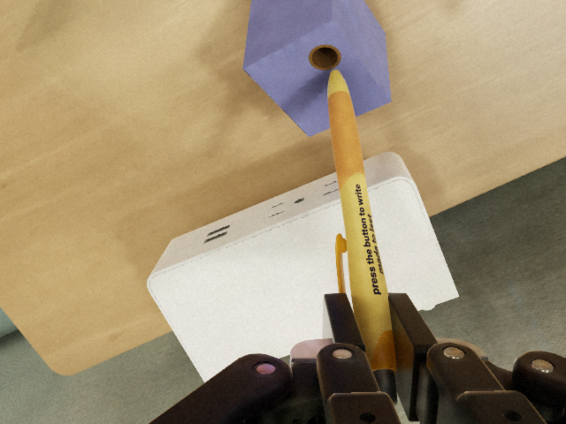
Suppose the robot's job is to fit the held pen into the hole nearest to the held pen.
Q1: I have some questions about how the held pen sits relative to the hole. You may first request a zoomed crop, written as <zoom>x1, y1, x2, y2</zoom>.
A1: <zoom>270, 30, 400, 160</zoom>
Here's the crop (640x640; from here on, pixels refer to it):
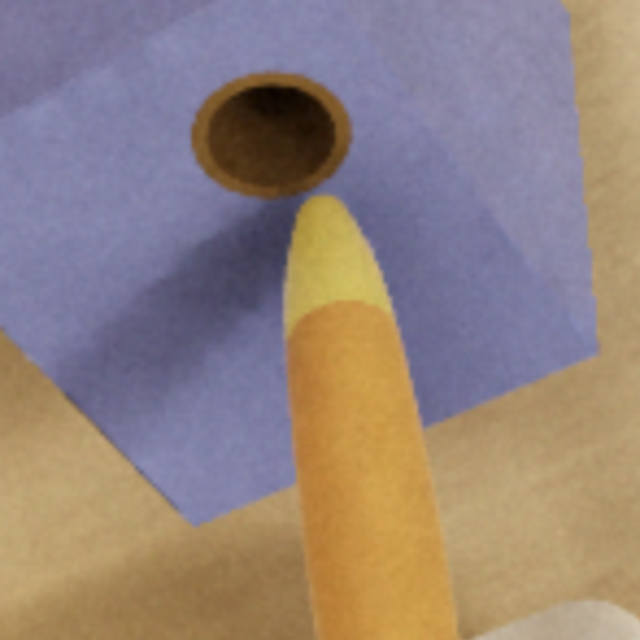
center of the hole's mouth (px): [271, 136]
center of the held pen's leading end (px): [321, 211]
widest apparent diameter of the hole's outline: 129 px
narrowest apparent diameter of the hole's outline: 102 px
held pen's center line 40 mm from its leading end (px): [374, 555]
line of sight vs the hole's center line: 40 degrees
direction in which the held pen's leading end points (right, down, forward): [-0.05, -0.82, 0.57]
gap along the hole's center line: 3 mm
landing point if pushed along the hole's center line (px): [321, 186]
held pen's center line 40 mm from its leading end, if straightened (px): [325, 563]

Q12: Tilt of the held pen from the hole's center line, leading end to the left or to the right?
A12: left

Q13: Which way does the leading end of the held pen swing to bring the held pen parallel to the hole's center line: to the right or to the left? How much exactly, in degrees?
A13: right, 5 degrees

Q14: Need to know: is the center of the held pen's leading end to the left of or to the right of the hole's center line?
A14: right

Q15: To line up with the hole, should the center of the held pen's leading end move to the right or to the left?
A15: left

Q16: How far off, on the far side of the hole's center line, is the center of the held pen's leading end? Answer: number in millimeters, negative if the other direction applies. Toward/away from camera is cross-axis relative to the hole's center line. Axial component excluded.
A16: 6

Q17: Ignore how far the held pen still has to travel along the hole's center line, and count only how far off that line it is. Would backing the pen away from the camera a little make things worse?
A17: Yes
